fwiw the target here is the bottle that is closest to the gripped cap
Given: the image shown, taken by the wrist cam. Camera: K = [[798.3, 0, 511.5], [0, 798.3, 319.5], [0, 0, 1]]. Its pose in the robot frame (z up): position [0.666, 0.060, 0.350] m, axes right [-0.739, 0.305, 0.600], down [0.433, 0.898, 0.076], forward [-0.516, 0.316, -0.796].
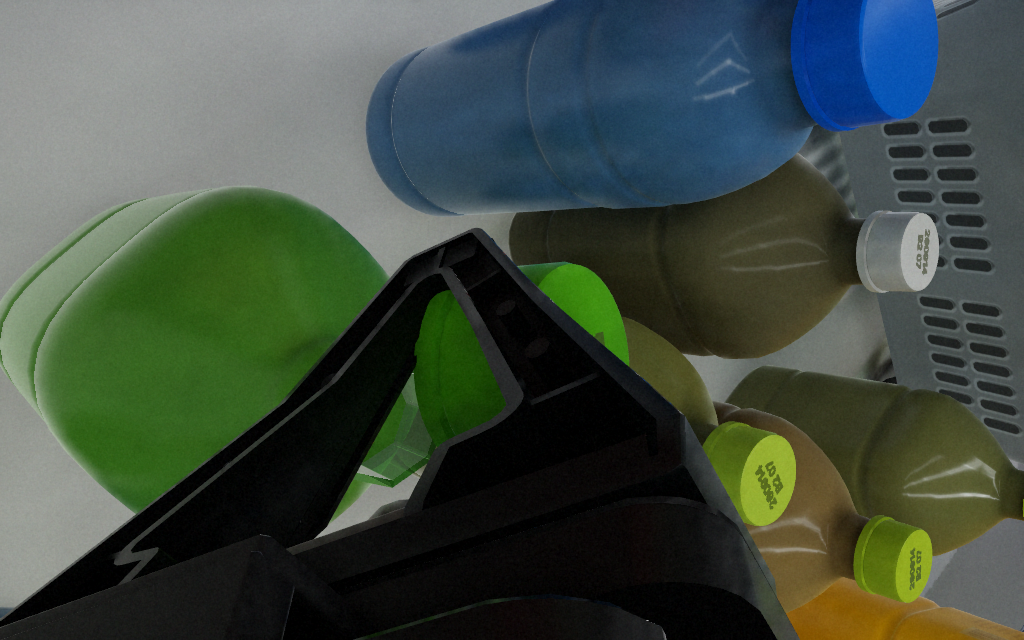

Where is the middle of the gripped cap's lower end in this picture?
[485, 368]
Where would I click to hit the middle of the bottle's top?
[389, 423]
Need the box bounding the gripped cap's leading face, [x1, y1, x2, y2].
[413, 266, 544, 472]
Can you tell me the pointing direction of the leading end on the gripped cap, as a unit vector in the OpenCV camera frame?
[-0.80, 0.06, 0.60]
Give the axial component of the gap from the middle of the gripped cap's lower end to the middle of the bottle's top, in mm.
34
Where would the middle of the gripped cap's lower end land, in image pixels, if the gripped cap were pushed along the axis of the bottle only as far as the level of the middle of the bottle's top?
[382, 346]
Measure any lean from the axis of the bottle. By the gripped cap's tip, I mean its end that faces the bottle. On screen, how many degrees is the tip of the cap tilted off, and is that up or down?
12°, down
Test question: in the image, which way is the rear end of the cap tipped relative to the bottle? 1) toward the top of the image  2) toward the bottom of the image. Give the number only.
1
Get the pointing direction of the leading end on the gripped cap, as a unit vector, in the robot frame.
[0.31, 0.00, -0.95]
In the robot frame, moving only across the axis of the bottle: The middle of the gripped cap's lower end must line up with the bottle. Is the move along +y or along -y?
+y
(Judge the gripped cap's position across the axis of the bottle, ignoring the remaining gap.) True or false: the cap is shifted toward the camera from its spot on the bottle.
True
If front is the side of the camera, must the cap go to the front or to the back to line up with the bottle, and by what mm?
To the back, 7 mm.
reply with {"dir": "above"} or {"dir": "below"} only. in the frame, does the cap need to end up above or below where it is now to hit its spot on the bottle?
{"dir": "below"}
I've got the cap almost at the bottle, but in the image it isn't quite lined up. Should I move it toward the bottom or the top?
bottom
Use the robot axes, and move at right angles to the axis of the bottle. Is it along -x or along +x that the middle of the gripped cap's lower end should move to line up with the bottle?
+x
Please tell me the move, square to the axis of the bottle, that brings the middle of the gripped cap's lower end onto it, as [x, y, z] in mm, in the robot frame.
[4.7, 14.5, 0.0]
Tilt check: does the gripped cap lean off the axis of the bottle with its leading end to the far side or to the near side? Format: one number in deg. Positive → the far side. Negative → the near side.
-13
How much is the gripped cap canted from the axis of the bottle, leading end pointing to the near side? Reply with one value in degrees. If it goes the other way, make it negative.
13
